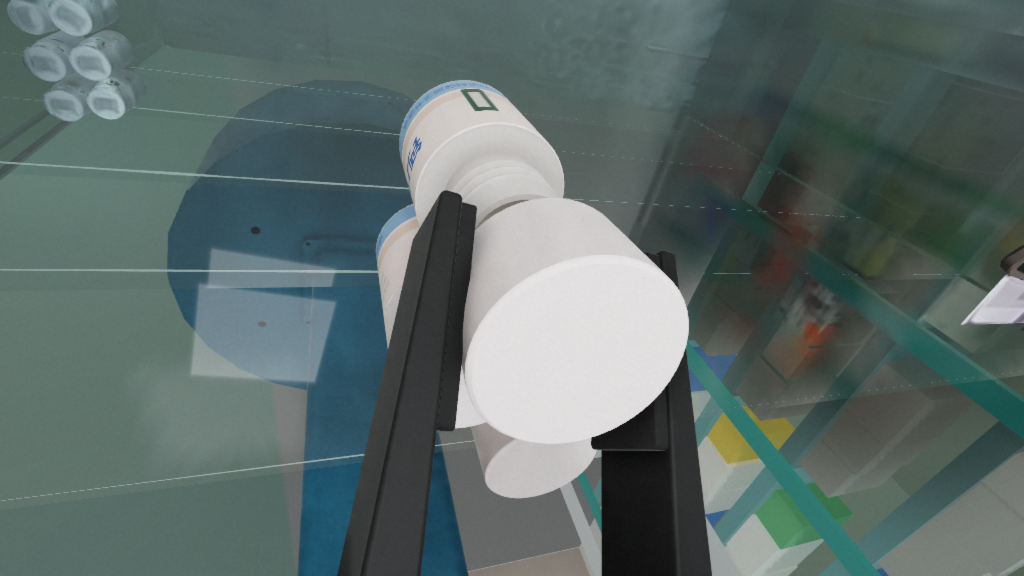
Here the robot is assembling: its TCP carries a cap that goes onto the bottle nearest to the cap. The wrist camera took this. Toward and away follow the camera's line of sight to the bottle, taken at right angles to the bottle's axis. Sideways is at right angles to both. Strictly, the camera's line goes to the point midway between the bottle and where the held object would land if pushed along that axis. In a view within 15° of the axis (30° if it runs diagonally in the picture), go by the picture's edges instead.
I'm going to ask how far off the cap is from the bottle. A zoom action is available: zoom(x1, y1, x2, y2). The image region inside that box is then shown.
zoom(410, 130, 720, 440)
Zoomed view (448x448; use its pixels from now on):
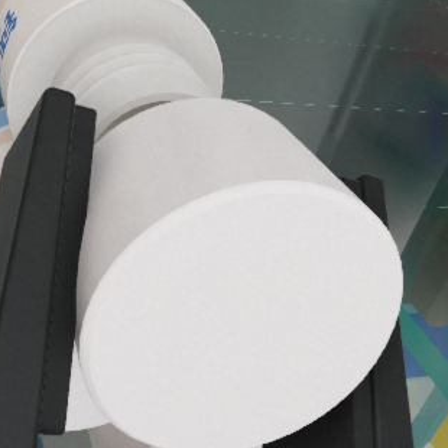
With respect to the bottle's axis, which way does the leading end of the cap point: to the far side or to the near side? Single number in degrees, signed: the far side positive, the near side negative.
7.8
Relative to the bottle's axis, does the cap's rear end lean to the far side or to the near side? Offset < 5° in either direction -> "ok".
Near side
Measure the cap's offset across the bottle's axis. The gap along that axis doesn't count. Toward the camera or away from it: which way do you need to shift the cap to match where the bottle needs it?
Toward
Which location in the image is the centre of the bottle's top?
x=157, y=168
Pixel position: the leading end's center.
x=188, y=225
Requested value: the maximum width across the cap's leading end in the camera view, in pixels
270 px
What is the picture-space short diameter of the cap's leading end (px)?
222 px
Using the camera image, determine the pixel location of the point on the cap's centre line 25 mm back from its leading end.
x=245, y=329
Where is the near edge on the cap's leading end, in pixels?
x=128, y=117
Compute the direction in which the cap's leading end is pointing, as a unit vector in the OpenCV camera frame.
[-0.23, -0.50, 0.84]
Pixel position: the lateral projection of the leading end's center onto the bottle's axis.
x=176, y=203
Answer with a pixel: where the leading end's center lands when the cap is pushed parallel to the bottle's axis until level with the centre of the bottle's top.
x=168, y=190
